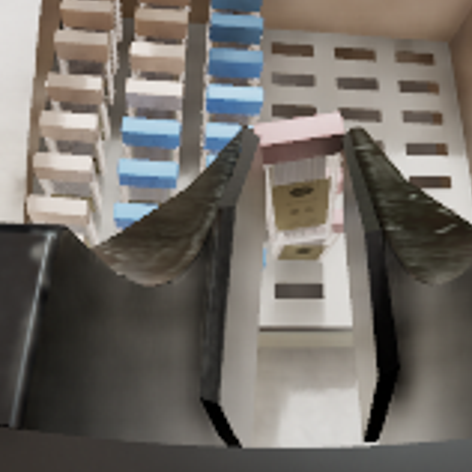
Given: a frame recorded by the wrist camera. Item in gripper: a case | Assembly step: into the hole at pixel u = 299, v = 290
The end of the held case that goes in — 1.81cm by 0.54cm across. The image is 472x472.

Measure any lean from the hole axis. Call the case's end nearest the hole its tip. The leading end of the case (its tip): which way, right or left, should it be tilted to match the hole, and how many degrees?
Left, 10.0°

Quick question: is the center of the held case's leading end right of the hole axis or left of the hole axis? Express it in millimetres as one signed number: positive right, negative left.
-6.5

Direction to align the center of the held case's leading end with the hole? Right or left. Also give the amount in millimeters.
Right, 6.5 mm

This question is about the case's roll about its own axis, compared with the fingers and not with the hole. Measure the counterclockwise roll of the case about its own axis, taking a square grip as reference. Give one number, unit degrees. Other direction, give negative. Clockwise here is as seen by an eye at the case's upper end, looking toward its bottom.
9.0

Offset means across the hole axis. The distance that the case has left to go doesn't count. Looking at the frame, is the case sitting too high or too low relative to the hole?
Too high

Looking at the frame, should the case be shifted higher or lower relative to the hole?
Lower
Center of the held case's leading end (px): [300, 234]
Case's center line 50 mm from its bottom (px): [299, 172]
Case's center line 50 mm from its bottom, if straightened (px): [336, 171]
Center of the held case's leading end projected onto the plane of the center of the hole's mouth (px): [280, 267]
